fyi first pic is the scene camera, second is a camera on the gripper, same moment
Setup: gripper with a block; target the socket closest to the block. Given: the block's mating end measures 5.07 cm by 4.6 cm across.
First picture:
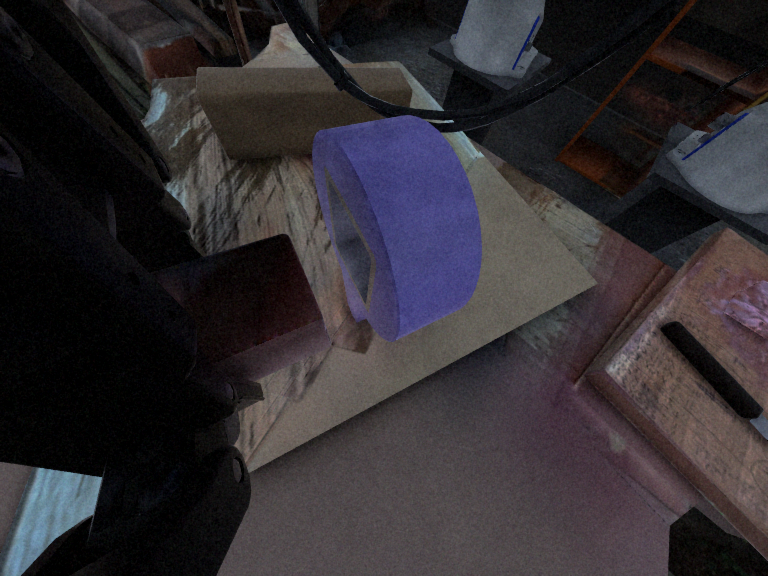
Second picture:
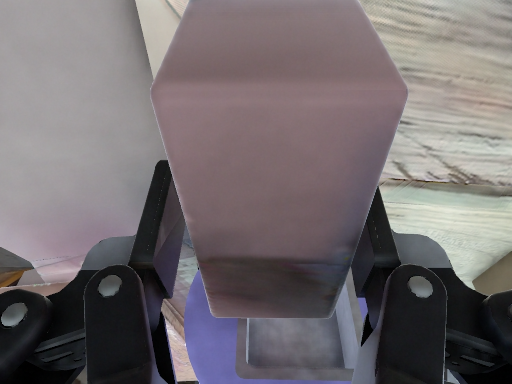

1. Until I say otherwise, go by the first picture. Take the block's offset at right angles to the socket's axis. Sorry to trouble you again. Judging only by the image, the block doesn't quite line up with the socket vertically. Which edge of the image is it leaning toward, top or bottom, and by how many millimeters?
Bottom, 15.9 mm
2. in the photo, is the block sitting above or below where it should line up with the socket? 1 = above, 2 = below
2
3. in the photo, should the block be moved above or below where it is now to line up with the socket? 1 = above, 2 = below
1
